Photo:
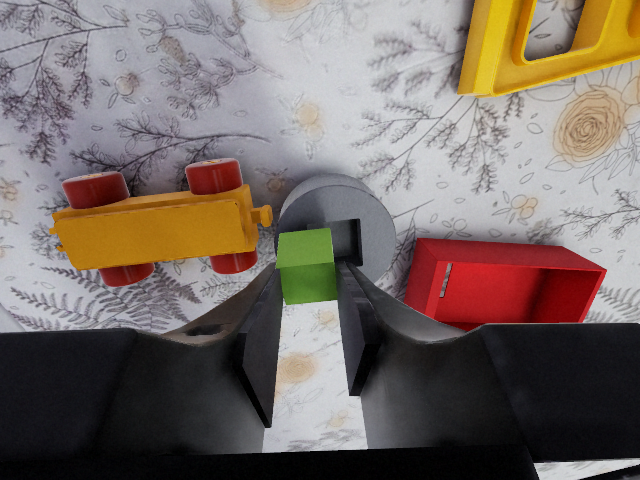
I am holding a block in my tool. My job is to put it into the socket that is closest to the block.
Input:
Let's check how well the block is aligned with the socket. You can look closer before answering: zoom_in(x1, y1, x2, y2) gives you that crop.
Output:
zoom_in(210, 120, 420, 330)
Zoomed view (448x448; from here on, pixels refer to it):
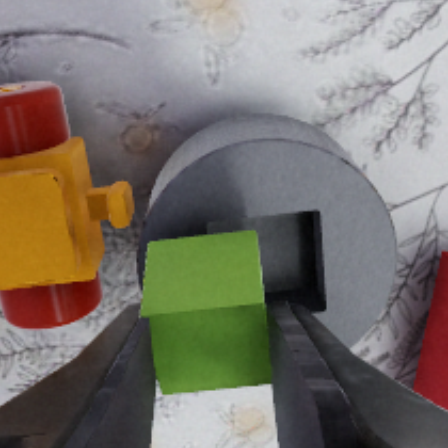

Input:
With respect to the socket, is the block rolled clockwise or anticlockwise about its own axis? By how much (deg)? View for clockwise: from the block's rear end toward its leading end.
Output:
anticlockwise, 1°

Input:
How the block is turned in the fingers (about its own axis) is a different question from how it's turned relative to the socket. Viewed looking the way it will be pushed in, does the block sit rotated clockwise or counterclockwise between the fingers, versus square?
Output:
counterclockwise

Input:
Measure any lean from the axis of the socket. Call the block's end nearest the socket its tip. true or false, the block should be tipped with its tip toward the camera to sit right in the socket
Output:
false

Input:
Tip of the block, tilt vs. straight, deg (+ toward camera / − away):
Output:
16°

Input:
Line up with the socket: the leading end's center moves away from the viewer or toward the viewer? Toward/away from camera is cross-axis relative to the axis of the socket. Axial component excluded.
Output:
away

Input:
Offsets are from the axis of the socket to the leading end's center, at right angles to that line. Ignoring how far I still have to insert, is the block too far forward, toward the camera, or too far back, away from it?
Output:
It's too far forward.

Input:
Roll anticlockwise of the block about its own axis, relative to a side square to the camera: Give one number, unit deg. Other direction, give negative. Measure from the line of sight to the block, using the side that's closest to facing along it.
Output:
7
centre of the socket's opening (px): [268, 268]
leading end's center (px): [209, 275]
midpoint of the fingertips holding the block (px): [212, 296]
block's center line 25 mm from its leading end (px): [209, 352]
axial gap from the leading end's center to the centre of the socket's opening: 4.4 mm
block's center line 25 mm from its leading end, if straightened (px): [208, 326]
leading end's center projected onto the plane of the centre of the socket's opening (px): [209, 268]
